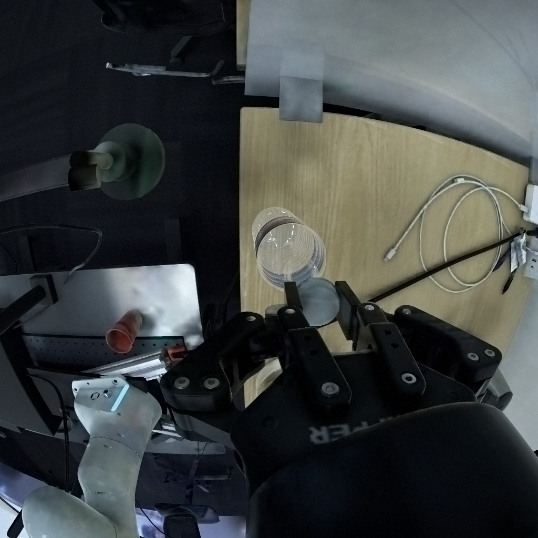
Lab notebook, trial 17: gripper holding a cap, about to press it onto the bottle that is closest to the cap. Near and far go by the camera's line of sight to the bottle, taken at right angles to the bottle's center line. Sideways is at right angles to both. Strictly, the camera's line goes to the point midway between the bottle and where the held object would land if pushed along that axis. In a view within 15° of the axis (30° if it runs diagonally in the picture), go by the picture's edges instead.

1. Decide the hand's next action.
Swing the cap's rear end 4° right and 3° to the far side, pivoting on its leading end. Then guide it straight on.
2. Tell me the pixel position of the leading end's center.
(315, 298)
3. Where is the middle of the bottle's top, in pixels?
(303, 277)
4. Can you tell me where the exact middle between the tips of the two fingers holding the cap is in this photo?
(313, 295)
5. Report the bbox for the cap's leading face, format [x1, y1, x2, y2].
[292, 276, 337, 318]
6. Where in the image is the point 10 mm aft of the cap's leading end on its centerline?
(317, 305)
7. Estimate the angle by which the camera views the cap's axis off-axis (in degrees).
28
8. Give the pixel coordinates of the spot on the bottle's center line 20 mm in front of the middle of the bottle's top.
(309, 288)
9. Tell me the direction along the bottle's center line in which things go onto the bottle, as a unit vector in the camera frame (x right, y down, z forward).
[-0.09, -0.34, 0.94]
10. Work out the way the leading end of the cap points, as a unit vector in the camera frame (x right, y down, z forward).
[-0.01, -0.34, 0.94]
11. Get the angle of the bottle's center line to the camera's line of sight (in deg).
25
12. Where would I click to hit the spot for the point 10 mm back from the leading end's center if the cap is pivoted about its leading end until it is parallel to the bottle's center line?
(319, 305)
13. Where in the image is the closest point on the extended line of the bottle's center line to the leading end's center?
(315, 298)
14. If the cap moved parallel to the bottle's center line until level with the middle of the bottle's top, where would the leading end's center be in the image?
(303, 277)
